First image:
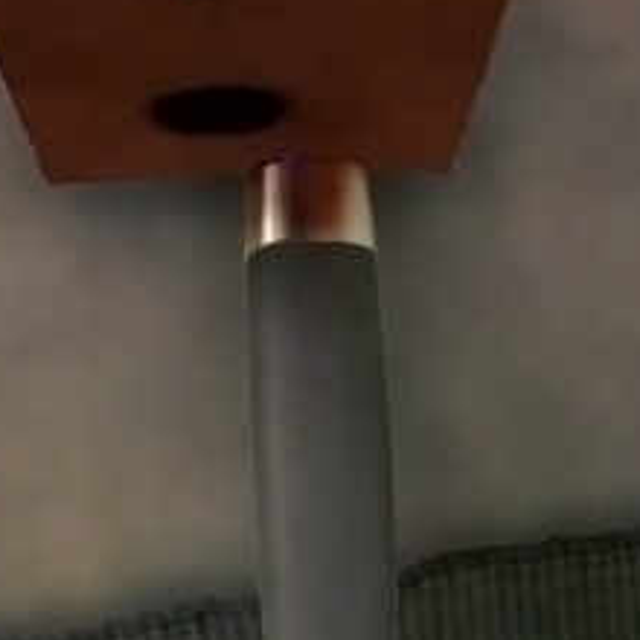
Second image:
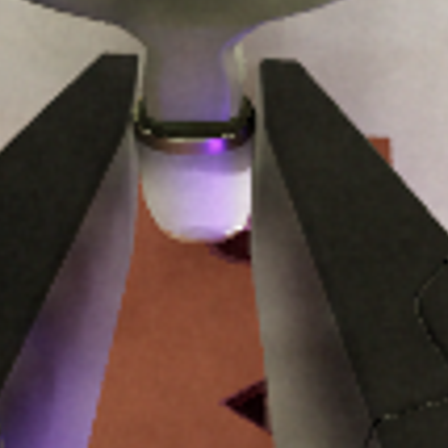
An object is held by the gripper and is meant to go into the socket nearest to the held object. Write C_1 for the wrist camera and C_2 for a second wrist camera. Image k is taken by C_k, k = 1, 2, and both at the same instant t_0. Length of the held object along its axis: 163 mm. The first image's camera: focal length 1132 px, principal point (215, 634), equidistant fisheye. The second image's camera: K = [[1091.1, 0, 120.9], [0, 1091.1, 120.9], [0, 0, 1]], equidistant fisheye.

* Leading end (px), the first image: (305, 174)
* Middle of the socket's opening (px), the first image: (219, 112)
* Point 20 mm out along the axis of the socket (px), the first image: (223, 259)
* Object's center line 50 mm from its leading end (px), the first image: (327, 583)
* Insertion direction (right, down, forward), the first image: [-0.02, -1.00, 0.07]
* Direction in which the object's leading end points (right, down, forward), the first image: [-0.02, -0.98, 0.21]
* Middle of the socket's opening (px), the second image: (258, 228)
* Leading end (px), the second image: (201, 216)
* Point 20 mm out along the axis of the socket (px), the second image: (263, 194)
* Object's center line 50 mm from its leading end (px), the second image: (198, 158)
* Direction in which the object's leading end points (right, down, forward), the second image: [0.08, 0.23, 0.97]
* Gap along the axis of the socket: 9.4 mm
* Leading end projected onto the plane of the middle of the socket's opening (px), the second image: (201, 231)
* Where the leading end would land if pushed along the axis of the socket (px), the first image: (301, 107)
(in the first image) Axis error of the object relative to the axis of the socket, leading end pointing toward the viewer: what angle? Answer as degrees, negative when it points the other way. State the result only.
-8
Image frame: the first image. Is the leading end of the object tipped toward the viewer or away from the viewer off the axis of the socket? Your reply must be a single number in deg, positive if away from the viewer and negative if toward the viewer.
8
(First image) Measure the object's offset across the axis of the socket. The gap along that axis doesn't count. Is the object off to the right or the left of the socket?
It's off to the right.
